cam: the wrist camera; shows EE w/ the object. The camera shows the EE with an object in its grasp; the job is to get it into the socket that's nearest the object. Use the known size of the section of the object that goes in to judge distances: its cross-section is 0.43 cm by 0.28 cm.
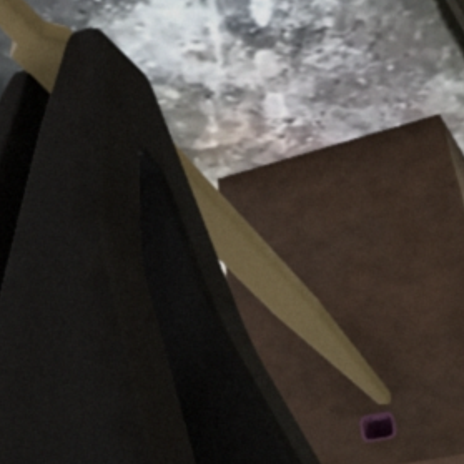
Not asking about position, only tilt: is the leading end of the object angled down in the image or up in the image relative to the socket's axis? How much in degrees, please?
1° up
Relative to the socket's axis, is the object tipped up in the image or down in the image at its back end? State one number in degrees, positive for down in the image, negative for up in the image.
+1
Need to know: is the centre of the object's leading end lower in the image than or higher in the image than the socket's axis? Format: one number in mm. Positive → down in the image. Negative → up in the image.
-2.5
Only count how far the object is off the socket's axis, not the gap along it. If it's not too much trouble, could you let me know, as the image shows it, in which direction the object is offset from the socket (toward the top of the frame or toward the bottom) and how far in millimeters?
Toward the top of the frame, 2.5 mm
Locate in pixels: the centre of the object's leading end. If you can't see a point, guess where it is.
(384, 397)
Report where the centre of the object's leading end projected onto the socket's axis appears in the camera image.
(366, 415)
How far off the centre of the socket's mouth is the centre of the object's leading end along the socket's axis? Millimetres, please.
5.8 mm
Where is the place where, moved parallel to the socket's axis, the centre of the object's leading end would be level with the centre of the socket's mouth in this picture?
(394, 408)
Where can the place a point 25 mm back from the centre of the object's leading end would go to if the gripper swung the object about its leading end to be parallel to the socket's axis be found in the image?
(333, 343)
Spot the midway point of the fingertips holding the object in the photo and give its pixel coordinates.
(80, 73)
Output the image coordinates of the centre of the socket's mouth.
(377, 426)
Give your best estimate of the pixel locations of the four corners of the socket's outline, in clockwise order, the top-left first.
(361, 418), (390, 413), (394, 435), (365, 440)
